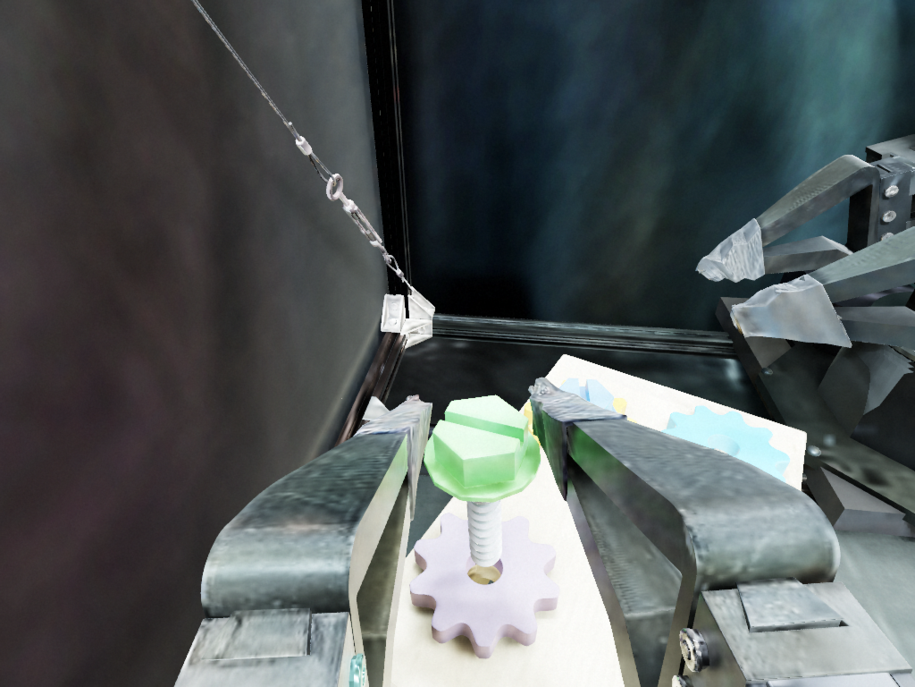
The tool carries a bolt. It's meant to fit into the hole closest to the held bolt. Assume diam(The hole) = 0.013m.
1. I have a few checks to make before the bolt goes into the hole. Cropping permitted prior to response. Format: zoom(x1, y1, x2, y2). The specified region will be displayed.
zoom(410, 460, 590, 640)
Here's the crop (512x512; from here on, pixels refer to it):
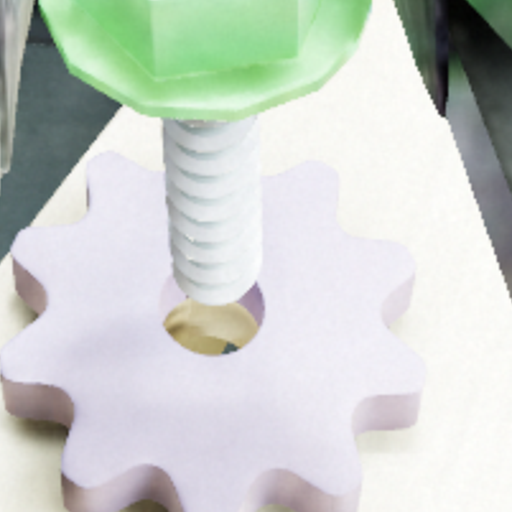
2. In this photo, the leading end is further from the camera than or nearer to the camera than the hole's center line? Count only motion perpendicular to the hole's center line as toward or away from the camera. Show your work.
Leading end at (216, 266), hole at (211, 304)
Gap along the axis ≈ 10.9 mm
Pushed straight in, it lands at (214, 317)
Its miss has a component of 13.0 px nearer to the camera
Scale that way ≈ 7.41 px/mm
Offset = 13.0 / 7.41 = 1.8 mm
Final answer: nearer
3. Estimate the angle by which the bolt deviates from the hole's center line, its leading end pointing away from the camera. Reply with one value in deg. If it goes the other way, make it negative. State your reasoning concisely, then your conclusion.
Leading end at (216, 266)
30 mm back along its center line: (209, 102)
If it were straight, that would be at (221, 104)
The difference has a component of 1.6 px further from the camera
At about 7.46 px/mm, that's 1.6 / 7.46 = 0.2 mm
Its rear end leans asin(0.2 / 30) = 0° that way
Final answer: 0
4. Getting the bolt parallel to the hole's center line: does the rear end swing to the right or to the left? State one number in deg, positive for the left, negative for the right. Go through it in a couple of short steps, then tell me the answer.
Leading end at (216, 266)
30 mm back along its center line: (209, 102)
If it were straight, that would be at (221, 104)
The difference has a component of 11.8 px to the left
At about 9.18 px/mm, that's 11.8 / 9.18 = 1.3 mm
Its rear end leans asin(1.3 / 30) = 2° that way, so its leading end points to the right
Final answer: -2
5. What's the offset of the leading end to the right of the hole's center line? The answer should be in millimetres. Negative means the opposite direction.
0.4
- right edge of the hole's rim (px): (265, 308)
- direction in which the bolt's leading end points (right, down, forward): [0.05, 0.83, 0.56]
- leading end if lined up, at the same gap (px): (213, 253)
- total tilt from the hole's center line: 2°
